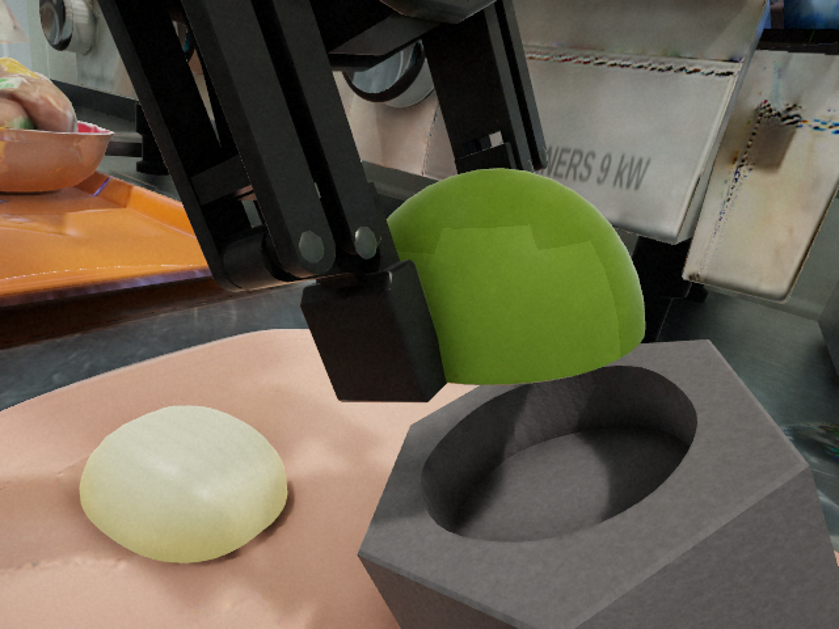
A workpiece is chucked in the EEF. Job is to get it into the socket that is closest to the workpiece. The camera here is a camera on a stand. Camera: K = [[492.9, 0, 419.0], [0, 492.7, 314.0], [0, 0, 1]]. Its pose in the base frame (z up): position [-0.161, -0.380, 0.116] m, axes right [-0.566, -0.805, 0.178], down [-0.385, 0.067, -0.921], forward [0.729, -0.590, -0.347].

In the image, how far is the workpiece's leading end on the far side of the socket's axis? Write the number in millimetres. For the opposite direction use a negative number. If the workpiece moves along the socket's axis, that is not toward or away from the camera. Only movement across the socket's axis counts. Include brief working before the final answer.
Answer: Leading end at (489, 322), socket at (544, 437)
Gap along the axis ≈ 27.0 mm
Pushed straight in, it lands at (538, 433)
Its miss has a component of 5.5 px farther from the camera
Scale that way ≈ 2.67 px/mm
Offset = 5.5 / 2.67 = 2.1 mm
Answer: 2.1
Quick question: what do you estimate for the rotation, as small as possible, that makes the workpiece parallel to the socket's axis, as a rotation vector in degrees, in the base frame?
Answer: [-15, 15, 0]
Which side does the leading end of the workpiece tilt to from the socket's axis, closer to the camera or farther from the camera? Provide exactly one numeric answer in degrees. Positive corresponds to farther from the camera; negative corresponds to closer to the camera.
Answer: 4
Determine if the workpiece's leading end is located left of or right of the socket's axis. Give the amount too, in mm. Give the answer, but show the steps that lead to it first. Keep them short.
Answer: Leading end at (489, 322), socket at (544, 437)
Gap along the axis ≈ 27.0 mm
Pushed straight in, it lands at (538, 433)
Its miss has a component of 4.0 px left
Scale that way ≈ 4.82 px/mm
Offset = 4.0 / 4.82 = 0.8 mm
Answer: left, 0.8 mm
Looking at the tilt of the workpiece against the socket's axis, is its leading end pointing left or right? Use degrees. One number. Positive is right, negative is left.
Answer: -21
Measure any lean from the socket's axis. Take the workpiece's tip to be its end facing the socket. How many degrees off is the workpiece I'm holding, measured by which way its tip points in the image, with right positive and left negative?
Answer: -21°
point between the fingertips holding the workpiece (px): (467, 313)
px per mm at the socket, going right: 4.9
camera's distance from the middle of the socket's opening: 10.8 cm
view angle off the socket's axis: 58°
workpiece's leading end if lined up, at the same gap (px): (494, 324)
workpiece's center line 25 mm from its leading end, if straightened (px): (437, 205)
